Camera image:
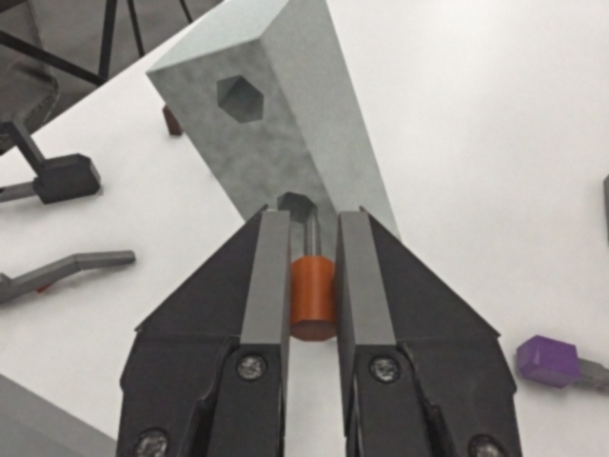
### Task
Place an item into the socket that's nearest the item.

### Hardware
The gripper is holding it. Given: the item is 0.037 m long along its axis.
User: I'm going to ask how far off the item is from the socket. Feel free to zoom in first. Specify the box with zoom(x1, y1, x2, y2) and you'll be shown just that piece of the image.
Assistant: zoom(170, 150, 430, 410)
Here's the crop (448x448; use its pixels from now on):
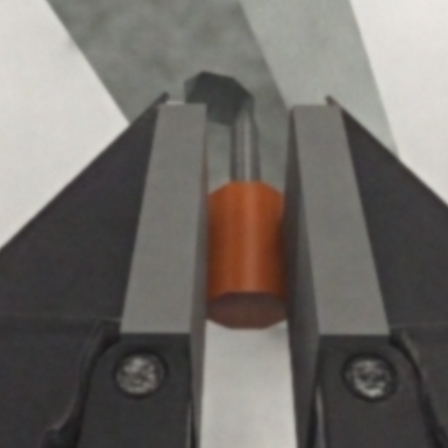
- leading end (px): [244, 110]
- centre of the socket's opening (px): [219, 100]
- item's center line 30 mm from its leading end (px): [246, 266]
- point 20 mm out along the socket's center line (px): [182, 186]
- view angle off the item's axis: 49°
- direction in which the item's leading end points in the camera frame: [0.00, -0.77, 0.64]
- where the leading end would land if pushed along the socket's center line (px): [251, 93]
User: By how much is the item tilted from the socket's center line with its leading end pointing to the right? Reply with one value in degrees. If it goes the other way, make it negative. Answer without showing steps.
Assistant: -16
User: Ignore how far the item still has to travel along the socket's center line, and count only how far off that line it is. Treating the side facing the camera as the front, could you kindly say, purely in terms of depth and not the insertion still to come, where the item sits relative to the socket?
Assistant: In front of it
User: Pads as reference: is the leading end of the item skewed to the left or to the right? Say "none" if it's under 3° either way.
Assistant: none
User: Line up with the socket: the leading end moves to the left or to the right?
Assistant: left
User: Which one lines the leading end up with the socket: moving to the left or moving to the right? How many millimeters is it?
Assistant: left, 4.8 mm
